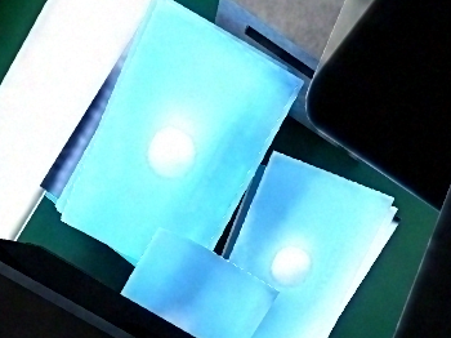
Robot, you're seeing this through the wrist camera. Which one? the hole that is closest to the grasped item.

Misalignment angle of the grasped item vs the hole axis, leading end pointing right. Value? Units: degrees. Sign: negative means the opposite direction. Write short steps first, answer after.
Leading end at (221, 257)
30 mm back along its center line: (184, 318)
If it were straight, that would be at (184, 316)
The difference has a component of 1.2 px right
At about 2.35 px/mm, that's 1.2 / 2.35 = 0.5 mm
Its back end leans asin(0.5 / 30) = 1° that way, so its leading end points left
Answer: -1
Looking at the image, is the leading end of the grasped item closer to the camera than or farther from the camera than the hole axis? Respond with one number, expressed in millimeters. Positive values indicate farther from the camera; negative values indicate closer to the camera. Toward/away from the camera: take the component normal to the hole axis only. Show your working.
Leading end at (221, 257), hole at (316, 77)
Gap along the axis ≈ 72.8 mm
Pushed straight in, it lands at (328, 87)
Its miss has a component of 2.7 px farther from the camera
Scale that way ≈ 1.59 px/mm
Offset = 2.7 / 1.59 = 1.7 mm
Answer: 1.7
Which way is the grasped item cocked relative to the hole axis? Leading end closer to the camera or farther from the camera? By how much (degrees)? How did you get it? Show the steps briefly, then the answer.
Leading end at (221, 257)
30 mm back along its center line: (184, 318)
If it were straight, that would be at (184, 316)
The difference has a component of 1.5 px closer to the camera
At about 0.61 px/mm, that's 1.5 / 0.61 = 2.5 mm
Its back end leans asin(2.5 / 30) = 5° that way, so its leading end points farther from the camera
Answer: 5 deg farther
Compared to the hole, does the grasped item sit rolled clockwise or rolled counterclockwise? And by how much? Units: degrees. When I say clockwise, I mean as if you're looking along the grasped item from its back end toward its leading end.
1 deg counterclockwise
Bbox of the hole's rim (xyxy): [243, 24, 388, 125]
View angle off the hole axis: 63 deg
